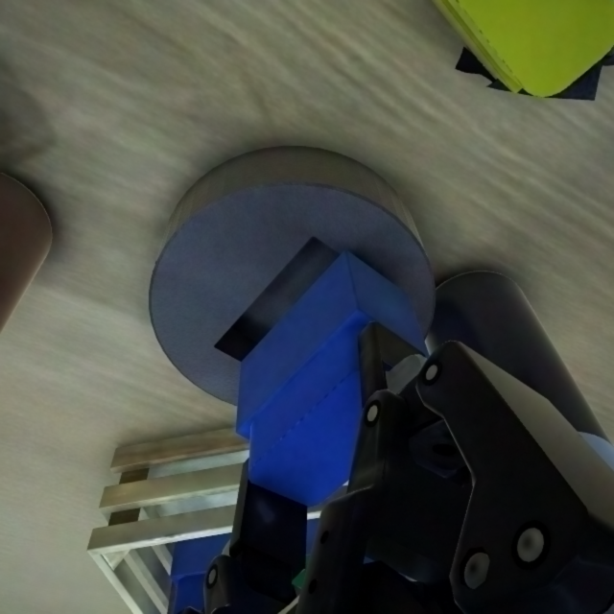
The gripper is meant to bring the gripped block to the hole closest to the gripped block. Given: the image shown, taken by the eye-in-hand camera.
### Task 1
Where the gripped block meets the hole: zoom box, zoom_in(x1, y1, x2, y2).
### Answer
zoom_in(110, 180, 480, 550)
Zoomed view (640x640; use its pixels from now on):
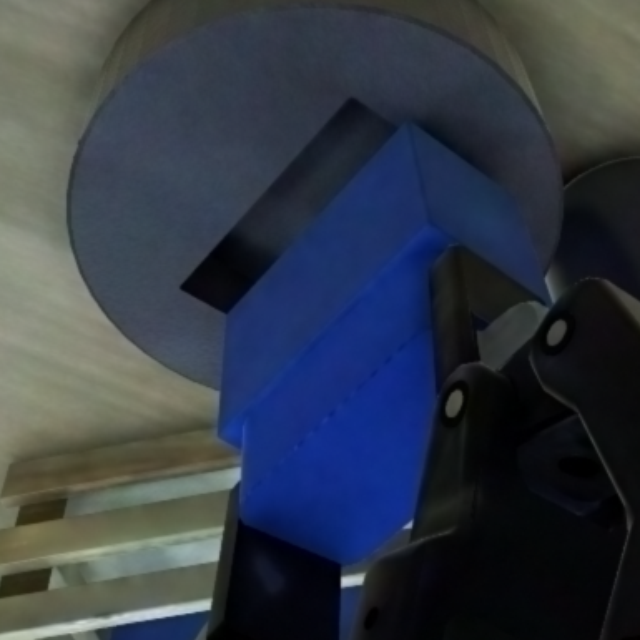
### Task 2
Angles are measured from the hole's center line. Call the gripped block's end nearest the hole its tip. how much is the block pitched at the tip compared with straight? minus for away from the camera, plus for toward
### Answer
-3°
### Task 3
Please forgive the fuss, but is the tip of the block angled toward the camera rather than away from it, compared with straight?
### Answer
No
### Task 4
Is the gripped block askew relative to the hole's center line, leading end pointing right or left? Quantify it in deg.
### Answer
0 degrees
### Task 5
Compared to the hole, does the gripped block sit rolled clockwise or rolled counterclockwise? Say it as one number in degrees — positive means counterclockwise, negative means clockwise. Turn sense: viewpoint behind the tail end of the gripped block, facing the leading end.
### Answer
-1
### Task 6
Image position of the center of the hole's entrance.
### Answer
(317, 233)
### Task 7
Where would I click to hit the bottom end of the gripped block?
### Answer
(366, 259)
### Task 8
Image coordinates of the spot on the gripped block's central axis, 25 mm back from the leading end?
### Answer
(375, 332)
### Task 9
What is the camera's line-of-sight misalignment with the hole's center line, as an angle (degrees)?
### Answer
37
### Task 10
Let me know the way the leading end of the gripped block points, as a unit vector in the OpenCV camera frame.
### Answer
[-0.05, -0.54, 0.84]
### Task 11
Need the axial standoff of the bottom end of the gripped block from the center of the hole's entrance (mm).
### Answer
11
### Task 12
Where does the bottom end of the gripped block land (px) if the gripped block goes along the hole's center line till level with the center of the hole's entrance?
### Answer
(363, 229)
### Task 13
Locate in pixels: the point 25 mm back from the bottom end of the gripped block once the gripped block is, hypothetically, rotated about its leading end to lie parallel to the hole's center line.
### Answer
(374, 338)
